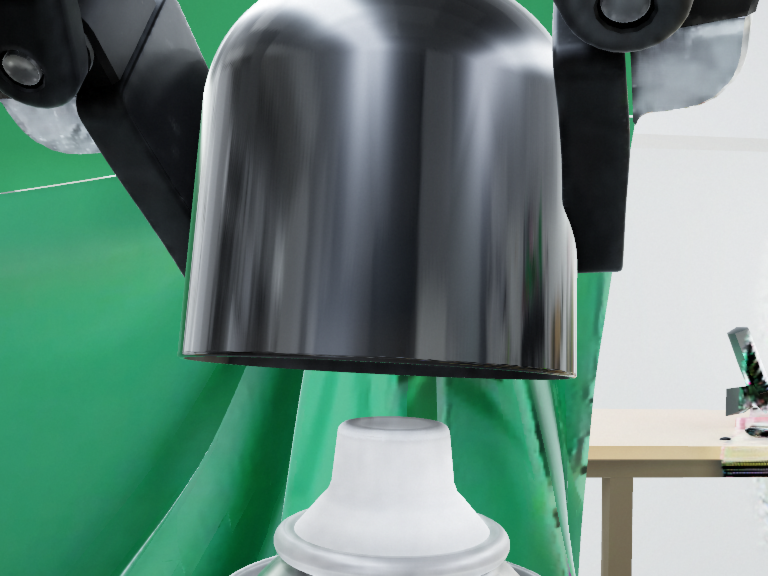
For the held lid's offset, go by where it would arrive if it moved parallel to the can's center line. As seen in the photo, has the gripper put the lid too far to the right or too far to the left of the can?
It has put it too far to the left.
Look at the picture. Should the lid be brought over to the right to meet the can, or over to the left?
right
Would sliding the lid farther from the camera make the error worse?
No
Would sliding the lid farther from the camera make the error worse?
No
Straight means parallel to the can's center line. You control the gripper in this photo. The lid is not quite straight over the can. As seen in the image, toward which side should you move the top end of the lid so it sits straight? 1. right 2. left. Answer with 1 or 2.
2
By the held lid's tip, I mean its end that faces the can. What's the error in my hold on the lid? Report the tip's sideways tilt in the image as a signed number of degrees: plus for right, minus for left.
-1.8°
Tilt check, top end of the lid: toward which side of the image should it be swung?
Left
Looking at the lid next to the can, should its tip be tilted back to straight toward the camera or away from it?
Its tip should be tilted back away from the camera.
